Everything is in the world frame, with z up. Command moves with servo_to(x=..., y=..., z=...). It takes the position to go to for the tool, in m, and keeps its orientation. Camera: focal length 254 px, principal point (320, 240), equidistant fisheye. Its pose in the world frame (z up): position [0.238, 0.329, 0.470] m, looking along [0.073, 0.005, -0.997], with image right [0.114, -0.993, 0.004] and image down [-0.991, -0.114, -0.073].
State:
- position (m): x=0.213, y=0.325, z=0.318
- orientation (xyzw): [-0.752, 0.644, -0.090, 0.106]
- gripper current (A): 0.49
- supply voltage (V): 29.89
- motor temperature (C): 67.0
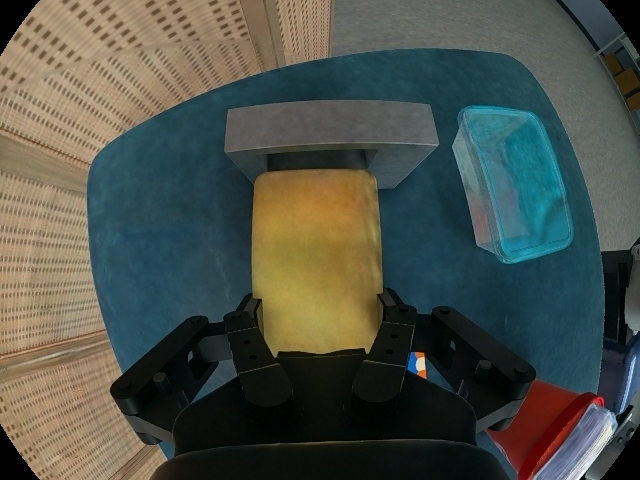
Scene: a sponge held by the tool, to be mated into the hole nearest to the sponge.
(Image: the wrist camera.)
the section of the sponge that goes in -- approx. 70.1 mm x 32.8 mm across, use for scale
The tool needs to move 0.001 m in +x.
servo_to(x=0.214, y=0.325, z=0.318)
